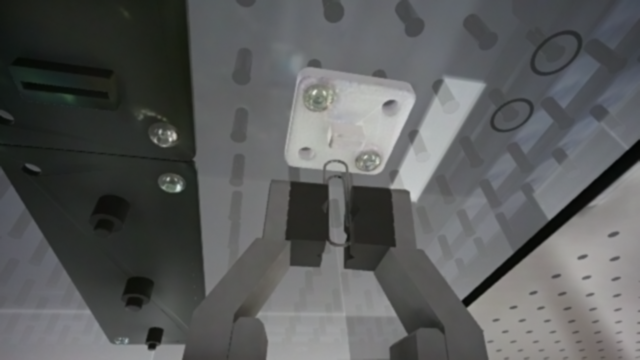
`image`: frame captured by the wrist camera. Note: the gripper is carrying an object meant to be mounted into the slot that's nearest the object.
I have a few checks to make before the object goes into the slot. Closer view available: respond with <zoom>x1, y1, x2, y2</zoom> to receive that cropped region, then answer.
<zoom>230, 80, 410, 260</zoom>
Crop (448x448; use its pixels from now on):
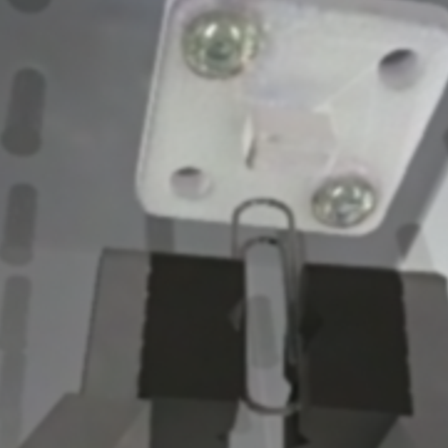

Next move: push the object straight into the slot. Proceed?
Not yet. Swing the object's back end 4° to the right and 8° away from the viewer, pivoting on its leading end. Roll it 12° clockwise, as seen from its back end. Shift the object 0.005 m to the right and 0.005 m away from the viewer. Then guide it straight in.

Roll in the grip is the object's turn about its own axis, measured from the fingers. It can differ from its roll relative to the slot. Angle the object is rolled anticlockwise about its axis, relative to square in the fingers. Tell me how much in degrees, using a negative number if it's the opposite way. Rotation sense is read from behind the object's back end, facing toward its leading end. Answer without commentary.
6
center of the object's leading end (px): (262, 199)
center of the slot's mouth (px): (292, 156)
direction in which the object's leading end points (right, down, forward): [0.02, -0.64, 0.77]
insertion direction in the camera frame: [-0.07, -0.73, 0.69]
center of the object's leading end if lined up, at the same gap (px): (304, 220)
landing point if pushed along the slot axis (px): (253, 134)
